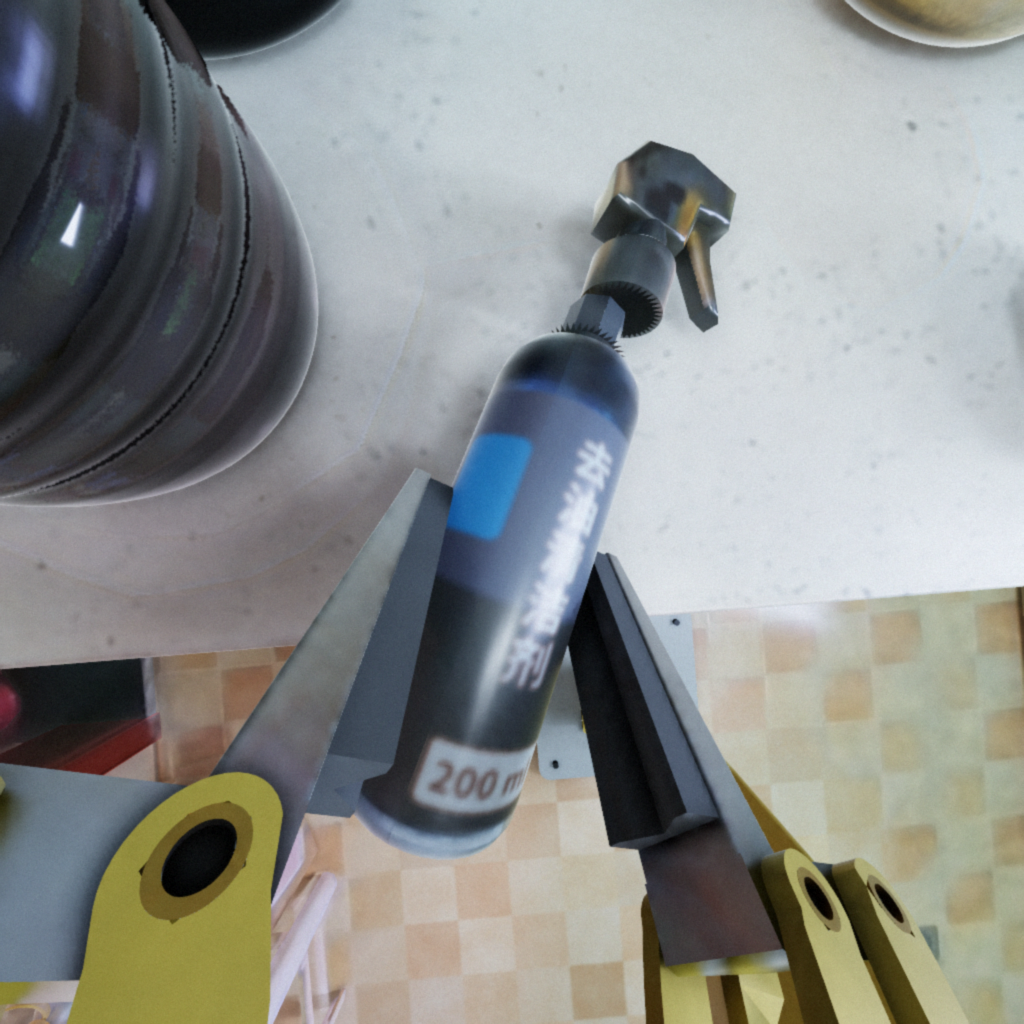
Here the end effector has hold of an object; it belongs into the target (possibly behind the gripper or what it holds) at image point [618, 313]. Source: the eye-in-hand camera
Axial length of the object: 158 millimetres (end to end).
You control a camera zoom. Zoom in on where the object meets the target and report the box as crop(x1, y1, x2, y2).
crop(450, 170, 790, 510)
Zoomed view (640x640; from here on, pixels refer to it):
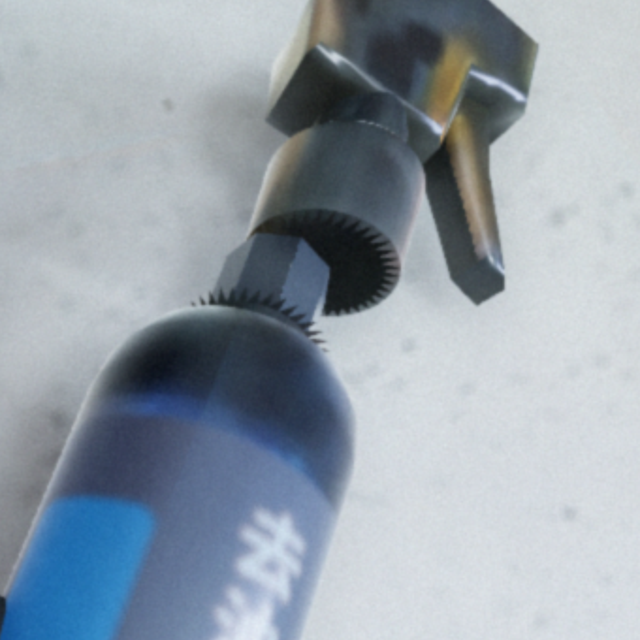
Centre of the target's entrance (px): [317, 269]
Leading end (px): [276, 279]
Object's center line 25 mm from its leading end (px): [235, 390]
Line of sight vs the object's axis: 47 degrees
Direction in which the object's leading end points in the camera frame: [0.35, -0.92, 0.17]
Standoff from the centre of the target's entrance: 3.2 mm
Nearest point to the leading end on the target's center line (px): [312, 286]
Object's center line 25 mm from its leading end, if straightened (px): [238, 403]
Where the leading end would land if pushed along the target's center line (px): [281, 263]
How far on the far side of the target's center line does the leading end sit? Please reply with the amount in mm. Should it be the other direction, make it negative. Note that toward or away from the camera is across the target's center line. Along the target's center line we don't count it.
0.4
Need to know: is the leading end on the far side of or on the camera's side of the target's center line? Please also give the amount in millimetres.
0.4 mm to the far side
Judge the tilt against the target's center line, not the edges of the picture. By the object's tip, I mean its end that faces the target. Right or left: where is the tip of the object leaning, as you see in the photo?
right
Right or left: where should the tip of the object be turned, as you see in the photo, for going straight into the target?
left
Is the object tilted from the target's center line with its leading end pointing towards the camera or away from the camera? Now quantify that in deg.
10 degrees away
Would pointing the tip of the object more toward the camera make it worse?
No
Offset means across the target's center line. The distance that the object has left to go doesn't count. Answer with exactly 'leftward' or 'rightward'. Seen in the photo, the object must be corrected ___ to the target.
rightward
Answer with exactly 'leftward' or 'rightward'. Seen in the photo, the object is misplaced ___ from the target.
leftward
